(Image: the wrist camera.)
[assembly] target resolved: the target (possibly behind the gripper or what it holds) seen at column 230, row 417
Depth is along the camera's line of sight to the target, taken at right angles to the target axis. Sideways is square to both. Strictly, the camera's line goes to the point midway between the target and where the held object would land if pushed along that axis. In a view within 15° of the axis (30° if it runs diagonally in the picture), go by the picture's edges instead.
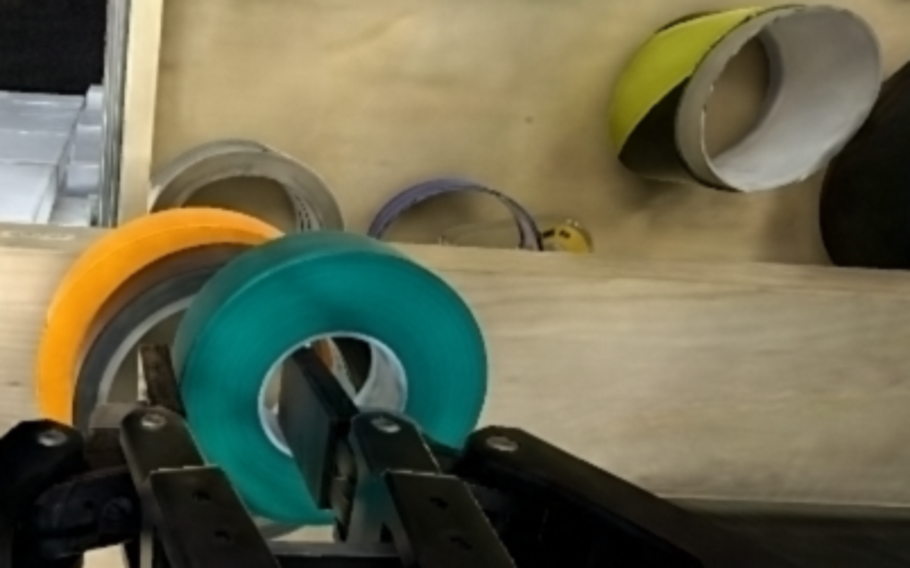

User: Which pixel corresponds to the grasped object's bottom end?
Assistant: [309, 364]

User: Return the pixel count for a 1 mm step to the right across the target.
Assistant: 3.4

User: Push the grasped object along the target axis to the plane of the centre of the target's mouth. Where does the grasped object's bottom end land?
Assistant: [293, 340]

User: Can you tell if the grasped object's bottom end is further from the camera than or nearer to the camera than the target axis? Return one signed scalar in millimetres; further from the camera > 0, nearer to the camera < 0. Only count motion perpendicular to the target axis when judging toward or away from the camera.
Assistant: -14.8

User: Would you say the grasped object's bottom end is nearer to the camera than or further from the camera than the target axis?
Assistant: nearer

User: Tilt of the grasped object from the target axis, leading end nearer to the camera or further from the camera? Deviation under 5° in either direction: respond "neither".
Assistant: neither
